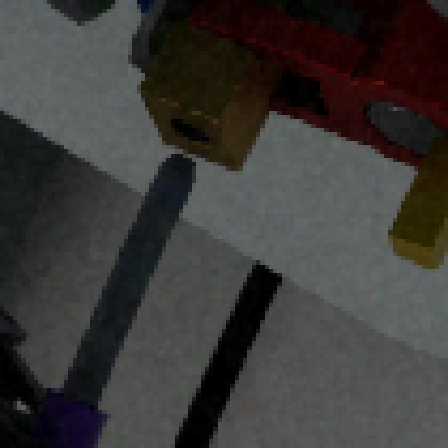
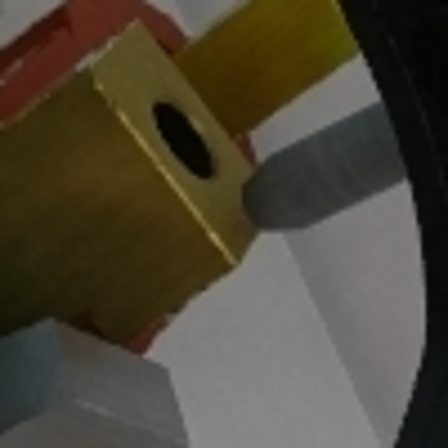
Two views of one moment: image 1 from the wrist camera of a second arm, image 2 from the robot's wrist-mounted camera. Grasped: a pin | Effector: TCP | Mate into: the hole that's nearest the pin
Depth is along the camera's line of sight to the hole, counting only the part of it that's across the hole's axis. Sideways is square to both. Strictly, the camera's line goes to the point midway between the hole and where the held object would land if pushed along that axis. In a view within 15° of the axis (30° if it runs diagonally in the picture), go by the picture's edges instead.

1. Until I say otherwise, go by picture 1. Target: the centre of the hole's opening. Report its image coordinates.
(189, 132)
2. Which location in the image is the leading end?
(185, 157)
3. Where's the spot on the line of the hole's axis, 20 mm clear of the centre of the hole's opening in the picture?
(143, 223)
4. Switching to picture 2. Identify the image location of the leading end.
(252, 208)
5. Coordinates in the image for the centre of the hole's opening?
(186, 138)
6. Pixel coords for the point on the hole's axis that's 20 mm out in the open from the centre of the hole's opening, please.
(344, 24)
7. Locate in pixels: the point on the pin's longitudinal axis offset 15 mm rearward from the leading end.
(384, 144)
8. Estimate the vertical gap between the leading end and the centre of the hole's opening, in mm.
1.9 mm
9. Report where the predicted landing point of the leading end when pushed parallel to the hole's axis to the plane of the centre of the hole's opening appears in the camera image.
(237, 219)
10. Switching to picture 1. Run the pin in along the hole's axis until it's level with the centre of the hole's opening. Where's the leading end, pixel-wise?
(189, 149)
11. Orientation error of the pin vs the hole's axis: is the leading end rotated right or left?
left
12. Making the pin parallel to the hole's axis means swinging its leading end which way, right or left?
right
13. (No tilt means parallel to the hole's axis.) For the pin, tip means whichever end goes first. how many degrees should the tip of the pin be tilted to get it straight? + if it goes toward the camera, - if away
-9°
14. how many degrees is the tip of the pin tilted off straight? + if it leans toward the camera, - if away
+9°
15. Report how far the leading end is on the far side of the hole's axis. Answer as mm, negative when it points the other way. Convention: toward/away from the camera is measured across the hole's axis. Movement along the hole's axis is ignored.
9.2
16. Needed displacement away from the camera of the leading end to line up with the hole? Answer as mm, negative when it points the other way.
-9.2
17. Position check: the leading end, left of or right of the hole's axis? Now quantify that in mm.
right, 1.6 mm
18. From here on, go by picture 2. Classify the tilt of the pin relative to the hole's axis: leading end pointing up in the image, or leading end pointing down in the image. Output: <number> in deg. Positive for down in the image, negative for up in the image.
-9
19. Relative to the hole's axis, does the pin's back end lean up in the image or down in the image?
down
